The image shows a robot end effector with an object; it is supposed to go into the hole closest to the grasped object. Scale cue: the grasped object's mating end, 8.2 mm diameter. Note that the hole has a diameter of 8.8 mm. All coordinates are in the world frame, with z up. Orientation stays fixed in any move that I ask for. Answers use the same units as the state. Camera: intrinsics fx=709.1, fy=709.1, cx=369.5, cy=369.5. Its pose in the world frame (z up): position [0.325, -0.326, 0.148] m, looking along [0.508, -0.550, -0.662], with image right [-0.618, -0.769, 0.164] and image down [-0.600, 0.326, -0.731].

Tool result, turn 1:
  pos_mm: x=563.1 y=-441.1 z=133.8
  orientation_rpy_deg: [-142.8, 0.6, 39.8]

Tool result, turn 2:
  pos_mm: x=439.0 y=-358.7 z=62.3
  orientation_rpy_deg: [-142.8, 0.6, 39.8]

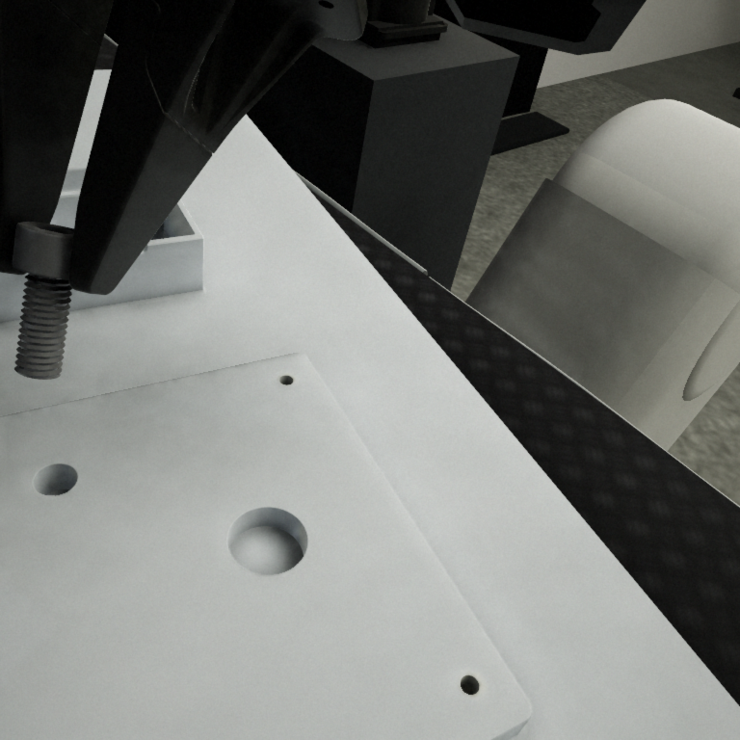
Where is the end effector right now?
x=439.0 y=-358.7 z=62.3
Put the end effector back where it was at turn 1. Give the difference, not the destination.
x=124.1 y=-82.4 z=71.5
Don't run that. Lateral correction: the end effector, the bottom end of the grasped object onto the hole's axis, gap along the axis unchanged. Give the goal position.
x=438.8 y=-357.9 z=62.3
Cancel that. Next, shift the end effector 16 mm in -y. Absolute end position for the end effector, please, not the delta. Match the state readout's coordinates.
x=439.0 y=-374.7 z=62.3
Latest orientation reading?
[-142.8, 0.6, 39.8]
